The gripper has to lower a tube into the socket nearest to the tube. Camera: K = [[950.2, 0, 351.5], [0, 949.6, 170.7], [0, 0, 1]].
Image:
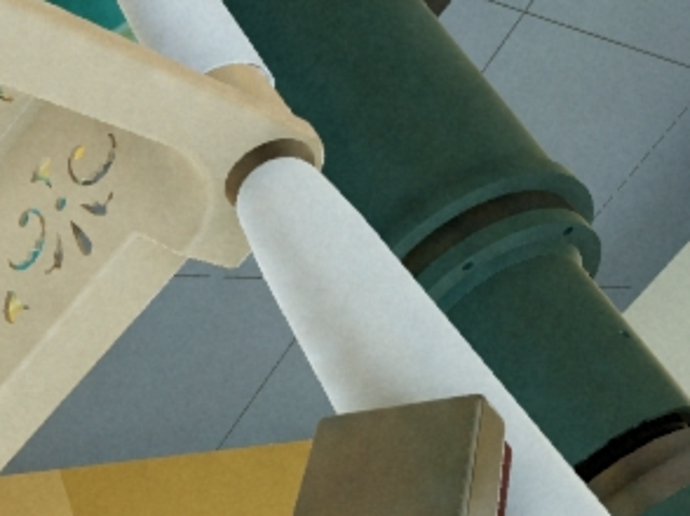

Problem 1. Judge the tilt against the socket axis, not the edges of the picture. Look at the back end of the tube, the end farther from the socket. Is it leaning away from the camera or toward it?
Toward it
